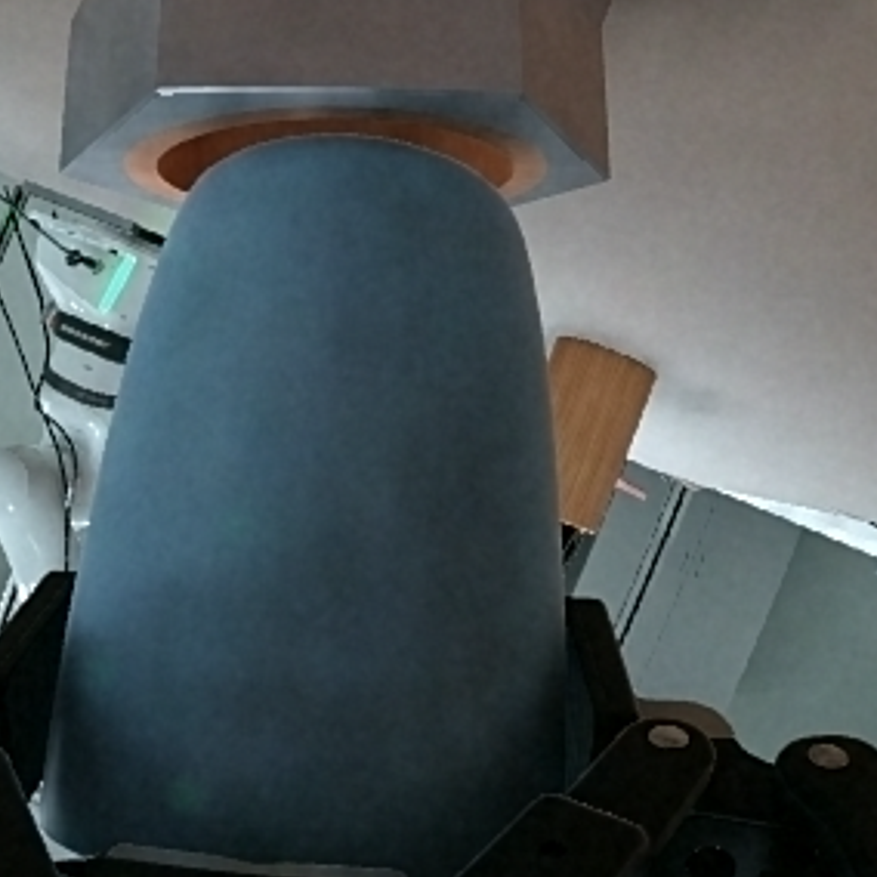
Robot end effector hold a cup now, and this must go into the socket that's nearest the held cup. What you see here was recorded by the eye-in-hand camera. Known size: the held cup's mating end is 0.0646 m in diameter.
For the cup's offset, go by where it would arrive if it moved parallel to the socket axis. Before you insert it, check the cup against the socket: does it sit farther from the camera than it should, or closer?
Closer
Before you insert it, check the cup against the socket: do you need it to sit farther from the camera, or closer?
Farther
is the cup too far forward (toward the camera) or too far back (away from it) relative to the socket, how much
too far forward, 12 mm
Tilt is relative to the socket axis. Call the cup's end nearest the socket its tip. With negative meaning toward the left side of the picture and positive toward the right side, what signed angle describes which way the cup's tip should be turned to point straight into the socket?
-4°
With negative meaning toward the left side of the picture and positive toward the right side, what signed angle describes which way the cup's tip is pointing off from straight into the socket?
+4°
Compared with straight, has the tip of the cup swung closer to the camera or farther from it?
farther
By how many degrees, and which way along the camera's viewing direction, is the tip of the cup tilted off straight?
13° away from the camera
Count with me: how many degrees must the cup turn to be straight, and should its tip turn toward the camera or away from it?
13 degrees, toward the camera.
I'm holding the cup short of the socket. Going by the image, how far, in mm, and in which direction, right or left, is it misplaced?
3 mm, right
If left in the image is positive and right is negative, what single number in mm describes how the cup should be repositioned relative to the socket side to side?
+3 mm
